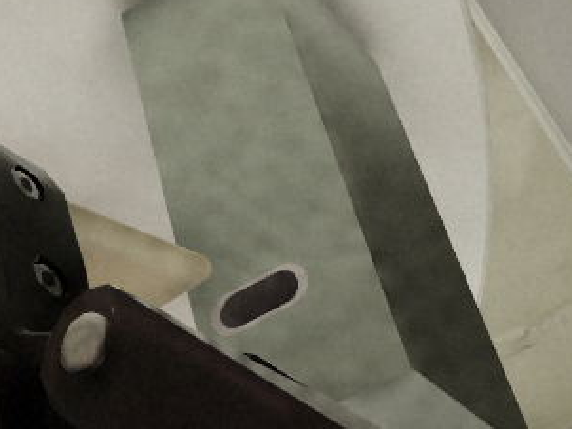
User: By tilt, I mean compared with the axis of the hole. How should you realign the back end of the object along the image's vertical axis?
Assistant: Tilt it up

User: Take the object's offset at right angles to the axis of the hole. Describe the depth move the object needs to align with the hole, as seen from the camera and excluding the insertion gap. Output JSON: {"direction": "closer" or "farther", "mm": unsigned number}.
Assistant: {"direction": "closer", "mm": 8}

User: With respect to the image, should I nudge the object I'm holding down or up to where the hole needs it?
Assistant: up
